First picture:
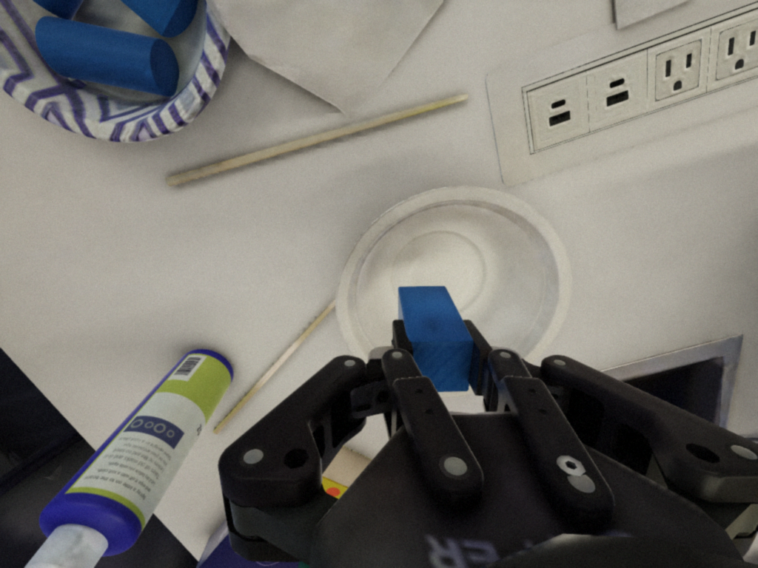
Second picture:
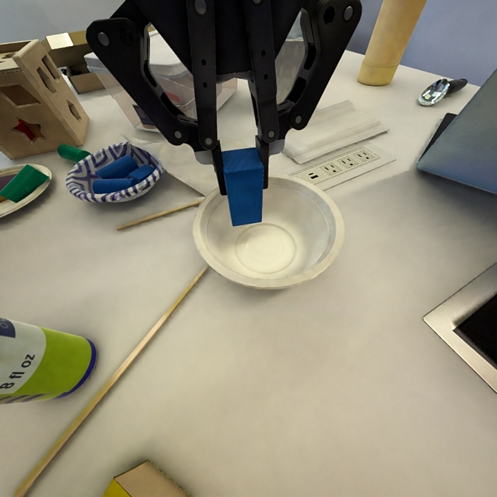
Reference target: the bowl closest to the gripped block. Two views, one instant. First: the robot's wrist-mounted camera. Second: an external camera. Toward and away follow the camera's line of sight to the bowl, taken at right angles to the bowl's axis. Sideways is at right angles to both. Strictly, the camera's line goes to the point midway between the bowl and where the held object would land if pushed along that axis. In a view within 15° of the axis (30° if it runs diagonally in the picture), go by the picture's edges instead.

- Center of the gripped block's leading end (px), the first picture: (421, 306)
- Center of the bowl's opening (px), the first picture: (453, 306)
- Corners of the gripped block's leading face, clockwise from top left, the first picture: (397, 286), (446, 285), (442, 326), (397, 327)
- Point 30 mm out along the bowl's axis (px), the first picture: (465, 331)
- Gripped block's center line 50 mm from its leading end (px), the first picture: (435, 354)
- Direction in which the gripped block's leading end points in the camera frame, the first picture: [-0.02, -0.40, 0.92]
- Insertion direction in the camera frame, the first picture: [-0.01, -0.40, 0.92]
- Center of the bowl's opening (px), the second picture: (266, 218)
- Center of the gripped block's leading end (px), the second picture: (244, 214)
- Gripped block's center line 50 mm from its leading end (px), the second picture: (241, 170)
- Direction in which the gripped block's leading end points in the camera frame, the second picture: [0.03, 0.56, 0.83]
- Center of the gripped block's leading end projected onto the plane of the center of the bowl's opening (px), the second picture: (245, 218)
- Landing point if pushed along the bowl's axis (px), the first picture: (419, 301)
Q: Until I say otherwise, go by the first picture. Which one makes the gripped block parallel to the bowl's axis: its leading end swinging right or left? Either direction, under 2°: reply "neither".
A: neither
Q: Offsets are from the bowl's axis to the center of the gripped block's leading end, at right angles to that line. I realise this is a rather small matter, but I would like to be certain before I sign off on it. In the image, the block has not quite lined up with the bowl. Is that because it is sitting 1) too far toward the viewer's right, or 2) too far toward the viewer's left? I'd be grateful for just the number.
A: 2
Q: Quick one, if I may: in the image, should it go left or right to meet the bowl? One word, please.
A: right
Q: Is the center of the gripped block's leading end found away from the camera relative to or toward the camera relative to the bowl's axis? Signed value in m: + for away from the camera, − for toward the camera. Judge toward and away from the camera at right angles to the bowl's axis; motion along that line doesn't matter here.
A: -0.0124
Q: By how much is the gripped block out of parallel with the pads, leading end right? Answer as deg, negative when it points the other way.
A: -1
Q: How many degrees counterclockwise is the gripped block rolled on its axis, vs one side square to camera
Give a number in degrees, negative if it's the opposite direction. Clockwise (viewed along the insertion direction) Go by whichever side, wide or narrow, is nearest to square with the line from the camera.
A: -17
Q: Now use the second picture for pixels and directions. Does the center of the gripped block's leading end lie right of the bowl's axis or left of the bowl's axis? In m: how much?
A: Left, 0.0228 m
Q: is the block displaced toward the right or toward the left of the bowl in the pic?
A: toward the left
